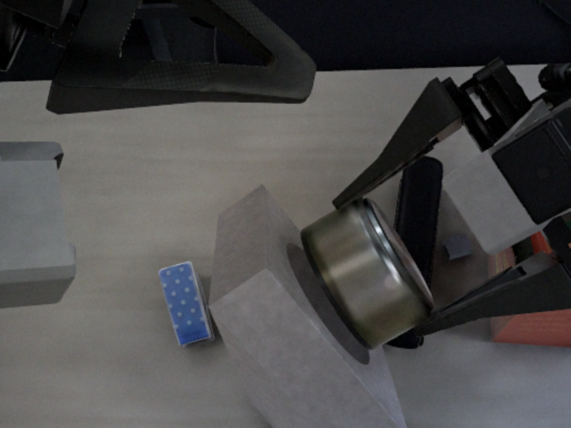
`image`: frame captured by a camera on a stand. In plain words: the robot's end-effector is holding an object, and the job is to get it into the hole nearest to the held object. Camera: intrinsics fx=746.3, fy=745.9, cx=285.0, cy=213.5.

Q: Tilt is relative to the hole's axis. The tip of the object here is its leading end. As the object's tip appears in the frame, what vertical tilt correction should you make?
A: Tip tilted down

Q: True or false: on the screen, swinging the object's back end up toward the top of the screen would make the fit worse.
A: False

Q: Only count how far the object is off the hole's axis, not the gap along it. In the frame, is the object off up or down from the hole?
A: up

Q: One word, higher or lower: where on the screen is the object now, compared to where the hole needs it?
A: higher

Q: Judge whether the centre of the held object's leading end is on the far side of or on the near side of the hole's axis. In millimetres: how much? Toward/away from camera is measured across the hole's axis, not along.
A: Can't tell exactly from this view: probably between 4 mm to the far side and 16 mm to the far side. I'd look again from closer, or from another side.

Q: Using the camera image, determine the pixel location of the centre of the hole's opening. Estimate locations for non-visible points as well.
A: (328, 302)

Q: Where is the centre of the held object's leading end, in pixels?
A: (337, 288)

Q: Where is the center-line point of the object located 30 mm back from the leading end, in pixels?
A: (388, 258)

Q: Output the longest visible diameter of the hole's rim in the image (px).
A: 144 px

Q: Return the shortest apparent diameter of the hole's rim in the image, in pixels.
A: 30 px

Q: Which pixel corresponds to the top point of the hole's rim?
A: (289, 242)

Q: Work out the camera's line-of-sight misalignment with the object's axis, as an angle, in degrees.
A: 80 degrees

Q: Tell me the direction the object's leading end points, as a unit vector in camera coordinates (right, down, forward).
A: [-0.84, 0.51, 0.19]

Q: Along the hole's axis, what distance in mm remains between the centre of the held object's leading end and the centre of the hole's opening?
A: 6 mm

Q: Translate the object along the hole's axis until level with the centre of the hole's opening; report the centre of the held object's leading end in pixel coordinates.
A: (327, 295)

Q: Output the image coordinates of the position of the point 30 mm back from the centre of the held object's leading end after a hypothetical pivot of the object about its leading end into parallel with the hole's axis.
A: (386, 255)
